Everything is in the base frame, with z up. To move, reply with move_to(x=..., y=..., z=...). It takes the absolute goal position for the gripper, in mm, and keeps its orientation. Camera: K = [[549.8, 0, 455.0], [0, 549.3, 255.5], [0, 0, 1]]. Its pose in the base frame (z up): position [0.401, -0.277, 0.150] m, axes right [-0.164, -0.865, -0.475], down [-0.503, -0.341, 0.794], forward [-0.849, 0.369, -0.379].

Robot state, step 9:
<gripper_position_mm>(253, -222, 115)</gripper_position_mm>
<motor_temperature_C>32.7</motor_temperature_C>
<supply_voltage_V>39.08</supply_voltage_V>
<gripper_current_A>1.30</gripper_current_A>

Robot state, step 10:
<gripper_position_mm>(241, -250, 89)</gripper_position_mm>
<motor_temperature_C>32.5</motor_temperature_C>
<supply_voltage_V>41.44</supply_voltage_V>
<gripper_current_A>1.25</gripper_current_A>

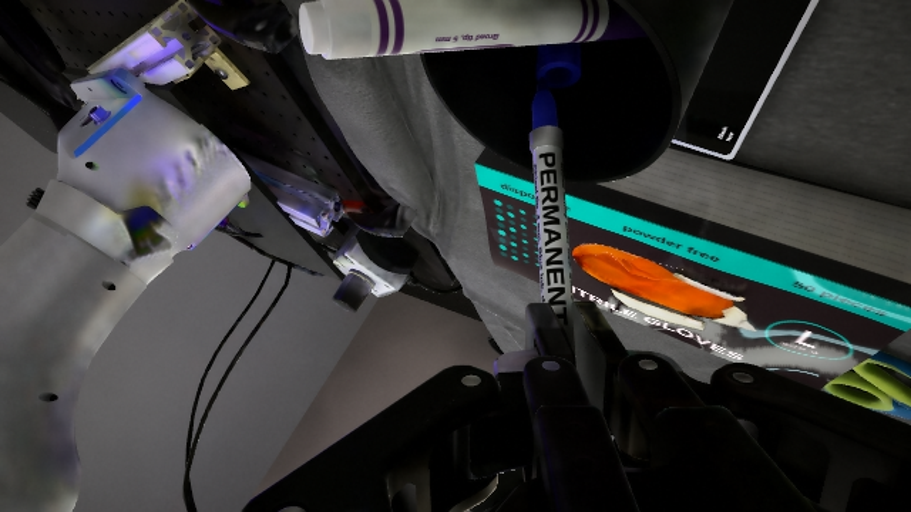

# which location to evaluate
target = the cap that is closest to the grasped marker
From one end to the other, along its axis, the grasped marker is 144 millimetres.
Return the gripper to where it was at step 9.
move_to(x=253, y=-222, z=115)
